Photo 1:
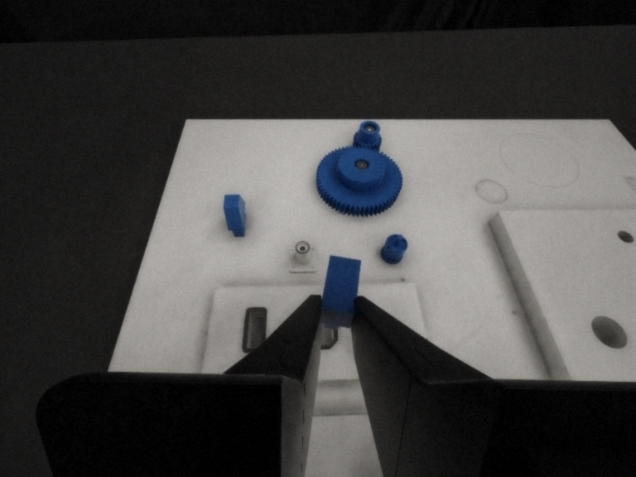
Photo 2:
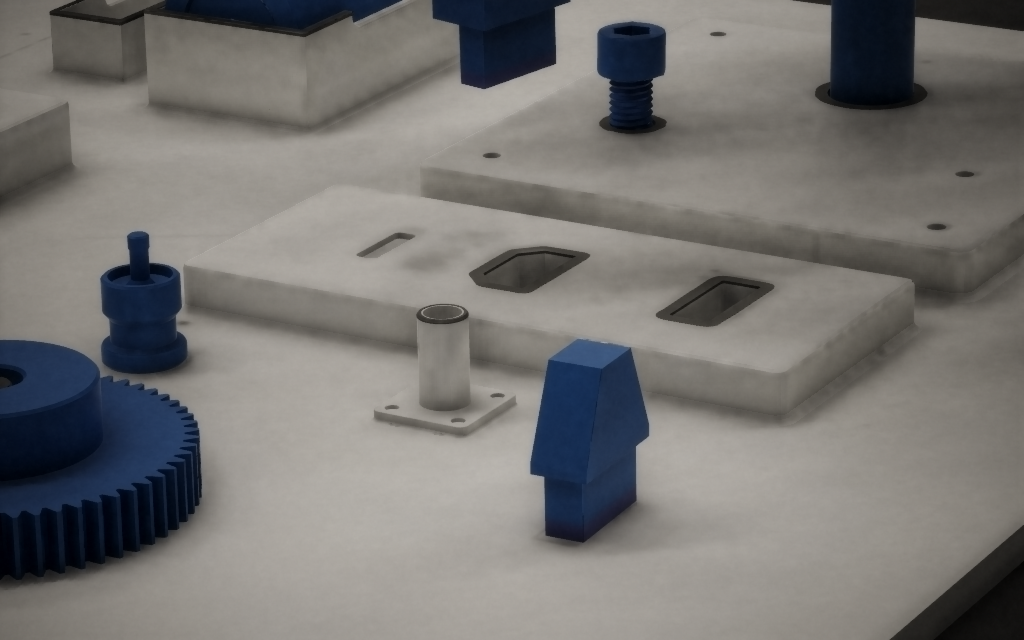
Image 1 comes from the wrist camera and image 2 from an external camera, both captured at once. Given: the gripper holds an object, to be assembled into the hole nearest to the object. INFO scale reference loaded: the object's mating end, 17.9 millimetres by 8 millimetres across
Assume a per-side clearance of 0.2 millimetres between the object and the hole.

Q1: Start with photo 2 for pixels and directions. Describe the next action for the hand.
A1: Turn the object 13.8 degrees anticlockwise, as seen from its upper end. Move the object 2.9 mm to the right and 3.3 mm toward the viewer. Then push it straight in.
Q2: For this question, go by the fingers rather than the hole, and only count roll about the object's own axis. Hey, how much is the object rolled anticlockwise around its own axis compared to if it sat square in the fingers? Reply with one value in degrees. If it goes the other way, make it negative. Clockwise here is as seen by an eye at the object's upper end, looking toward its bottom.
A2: -10.0
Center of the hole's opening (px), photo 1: [324, 326]
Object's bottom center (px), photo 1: [336, 309]
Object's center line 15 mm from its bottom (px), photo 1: [339, 296]
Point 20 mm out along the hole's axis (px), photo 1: [325, 315]
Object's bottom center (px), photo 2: [503, 72]
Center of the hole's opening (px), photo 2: [524, 267]
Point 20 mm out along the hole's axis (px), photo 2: [522, 156]
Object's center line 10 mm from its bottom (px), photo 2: [502, 16]
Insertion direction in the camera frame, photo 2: [0.02, 0.94, 0.34]
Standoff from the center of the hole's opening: 33.8 mm
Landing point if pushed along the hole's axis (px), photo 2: [507, 261]
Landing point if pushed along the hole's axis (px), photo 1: [331, 329]
